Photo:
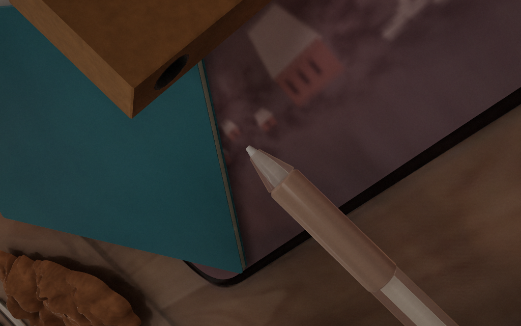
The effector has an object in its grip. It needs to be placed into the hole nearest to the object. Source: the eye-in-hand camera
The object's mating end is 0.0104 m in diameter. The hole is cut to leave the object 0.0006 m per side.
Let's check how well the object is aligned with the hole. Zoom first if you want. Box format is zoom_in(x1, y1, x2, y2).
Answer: zoom_in(140, 30, 390, 280)
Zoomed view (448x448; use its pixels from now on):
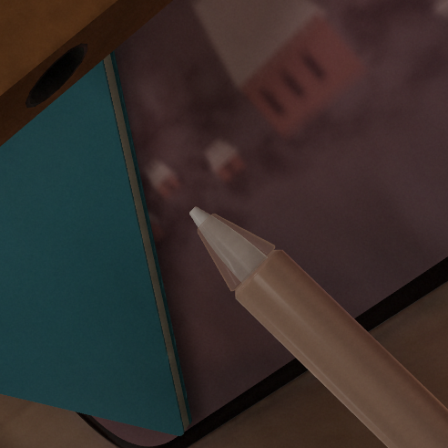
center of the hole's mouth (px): (57, 75)
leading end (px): (192, 209)
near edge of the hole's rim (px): (49, 68)
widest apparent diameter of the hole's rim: 76 px
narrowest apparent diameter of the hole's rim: 20 px
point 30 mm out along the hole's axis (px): (200, 215)
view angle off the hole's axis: 75.8°
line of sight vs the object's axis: 82.7°
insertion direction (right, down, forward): [-0.72, -0.70, -0.03]
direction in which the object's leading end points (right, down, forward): [-0.72, -0.69, 0.08]
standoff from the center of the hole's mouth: 28.5 mm
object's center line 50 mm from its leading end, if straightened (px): (422, 432)
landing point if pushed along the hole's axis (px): (59, 80)
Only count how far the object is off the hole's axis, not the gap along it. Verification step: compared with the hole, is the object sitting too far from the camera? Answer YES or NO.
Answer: YES
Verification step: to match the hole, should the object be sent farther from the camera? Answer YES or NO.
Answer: NO
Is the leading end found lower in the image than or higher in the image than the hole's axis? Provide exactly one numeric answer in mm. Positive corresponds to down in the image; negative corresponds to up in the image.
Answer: 0.3
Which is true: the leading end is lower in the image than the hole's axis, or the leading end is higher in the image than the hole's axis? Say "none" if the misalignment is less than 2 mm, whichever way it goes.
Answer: none
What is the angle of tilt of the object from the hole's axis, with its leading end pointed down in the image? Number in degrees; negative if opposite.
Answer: 0.1
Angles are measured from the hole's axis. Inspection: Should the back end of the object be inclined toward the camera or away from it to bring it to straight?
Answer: The back end should be inclined 6.3° away from the camera.
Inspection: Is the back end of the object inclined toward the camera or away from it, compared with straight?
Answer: The back end is inclined 6.3° toward the camera.
